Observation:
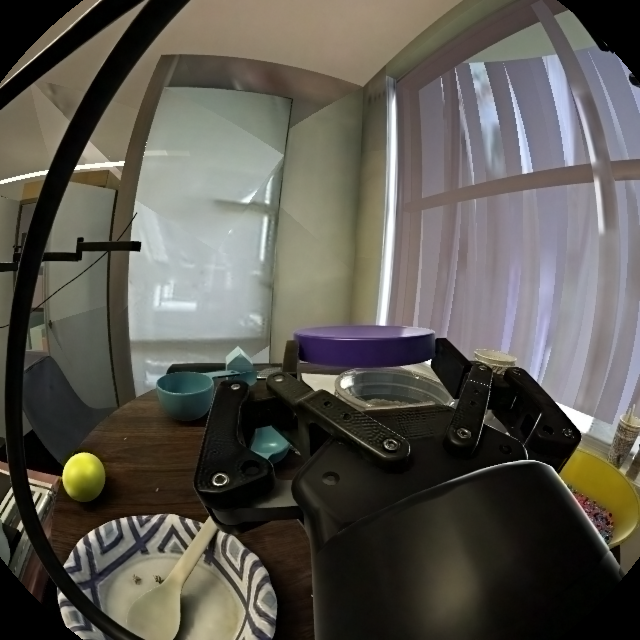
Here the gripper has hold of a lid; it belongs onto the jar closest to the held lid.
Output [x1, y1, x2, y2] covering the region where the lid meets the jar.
[200, 180, 510, 490]
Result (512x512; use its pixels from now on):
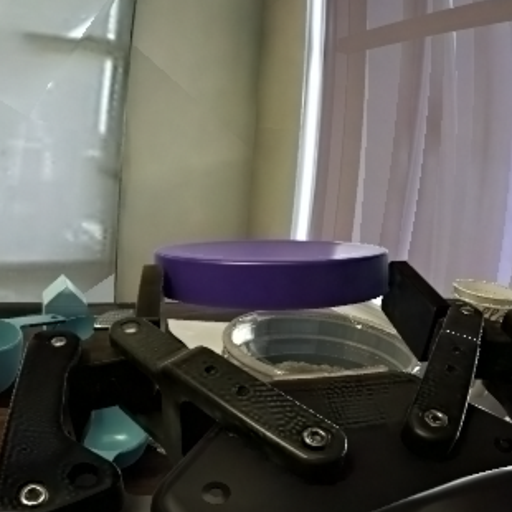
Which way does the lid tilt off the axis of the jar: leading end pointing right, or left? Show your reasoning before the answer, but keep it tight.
Leading end at (270, 284)
10 mm back along its center line: (271, 259)
If it were straight, that would be at (273, 259)
The difference has a component of 2.9 px left
At about 2.5 px/mm, that's 2.9 / 2.5 = 1.2 mm
Its top leans asin(1.2 / 10) = 7° that way, so its leading end points right
Final answer: Right
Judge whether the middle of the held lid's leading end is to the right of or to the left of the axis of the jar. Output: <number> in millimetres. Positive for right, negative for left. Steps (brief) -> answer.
Leading end at (270, 284), jar at (324, 338)
Gap along the axis ≈ 23.0 mm
Pushed straight on, it lands at (263, 337)
Its miss has a component of 59.5 px left
Scale that way ≈ 2.35 px/mm
Offset = 59.5 / 2.35 = 25.3 mm
Final answer: -25.3
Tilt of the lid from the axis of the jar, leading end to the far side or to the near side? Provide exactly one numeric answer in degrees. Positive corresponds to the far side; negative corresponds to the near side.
-4
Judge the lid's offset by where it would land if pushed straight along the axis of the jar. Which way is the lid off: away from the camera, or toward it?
toward
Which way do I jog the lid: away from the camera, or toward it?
away
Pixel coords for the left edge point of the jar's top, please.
(226, 323)
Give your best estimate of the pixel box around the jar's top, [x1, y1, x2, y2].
[225, 307, 418, 381]
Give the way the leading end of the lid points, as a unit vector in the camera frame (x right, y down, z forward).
[0.01, 1.00, 0.05]
